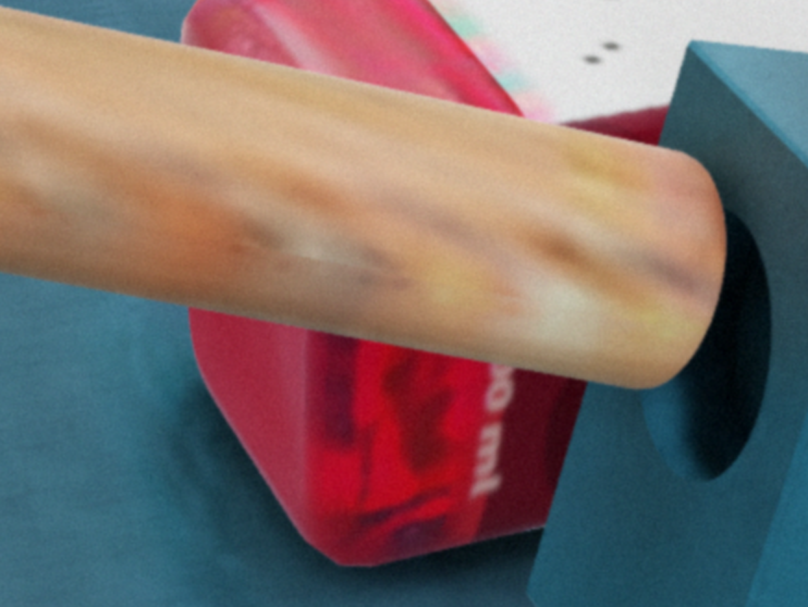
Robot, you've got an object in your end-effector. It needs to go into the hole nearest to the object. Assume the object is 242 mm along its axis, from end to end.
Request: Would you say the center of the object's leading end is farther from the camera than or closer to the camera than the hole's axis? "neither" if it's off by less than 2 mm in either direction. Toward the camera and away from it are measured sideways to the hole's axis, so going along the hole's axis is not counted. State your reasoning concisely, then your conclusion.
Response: Leading end at [665, 273], hole at [702, 345]
Gap along the axis ≈ 2.2 mm
Pushed straight in, it lands at [683, 275]
Its miss has a component of 24.2 px farther from the camera
Scale that way ≈ 4.44 px/mm
Offset = 24.2 / 4.44 = 5.5 mm
=> Farther
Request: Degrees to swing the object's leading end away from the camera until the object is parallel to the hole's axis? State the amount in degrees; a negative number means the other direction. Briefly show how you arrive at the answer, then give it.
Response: If it were straight, the object would be seen about 62° from end-on
It's seen about 59° from end-on
Its back end leans 62 - 59 = 3° closer to the camera, so its leading end points farther from the camera
=> -3
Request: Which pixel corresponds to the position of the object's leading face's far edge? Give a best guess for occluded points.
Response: [605, 269]
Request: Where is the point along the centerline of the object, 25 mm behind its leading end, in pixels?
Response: [462, 232]
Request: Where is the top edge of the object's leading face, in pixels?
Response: [685, 154]
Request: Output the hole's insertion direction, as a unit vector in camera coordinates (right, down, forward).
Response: [0.89, 0.06, 0.46]
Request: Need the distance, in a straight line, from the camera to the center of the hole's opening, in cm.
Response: 42.2 cm
